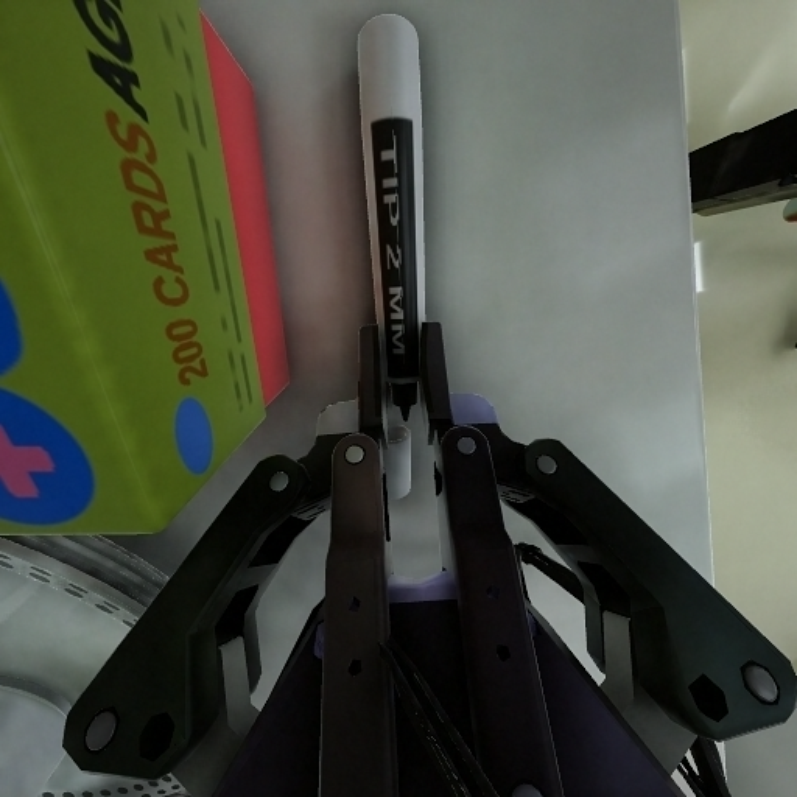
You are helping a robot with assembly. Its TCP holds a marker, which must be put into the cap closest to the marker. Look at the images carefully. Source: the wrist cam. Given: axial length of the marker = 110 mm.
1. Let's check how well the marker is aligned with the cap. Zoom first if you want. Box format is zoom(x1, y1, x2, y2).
zoom(330, 300, 490, 460)
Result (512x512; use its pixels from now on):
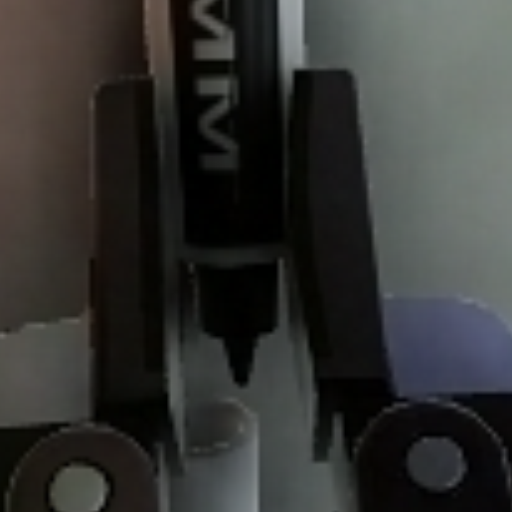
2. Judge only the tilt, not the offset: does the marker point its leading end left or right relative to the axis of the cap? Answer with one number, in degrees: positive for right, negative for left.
1
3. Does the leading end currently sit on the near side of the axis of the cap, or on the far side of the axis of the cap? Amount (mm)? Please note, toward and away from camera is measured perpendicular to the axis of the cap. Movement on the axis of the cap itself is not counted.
far side, 1.8 mm
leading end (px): [241, 382]
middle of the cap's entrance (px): [193, 422]
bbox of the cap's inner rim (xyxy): [145, 400, 240, 447]
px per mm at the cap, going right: 7.9
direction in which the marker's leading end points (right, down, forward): [0.05, 0.93, 0.37]
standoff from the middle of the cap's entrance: 4.4 mm
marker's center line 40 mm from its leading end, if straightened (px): [231, 54]
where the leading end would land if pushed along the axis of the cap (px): [242, 413]
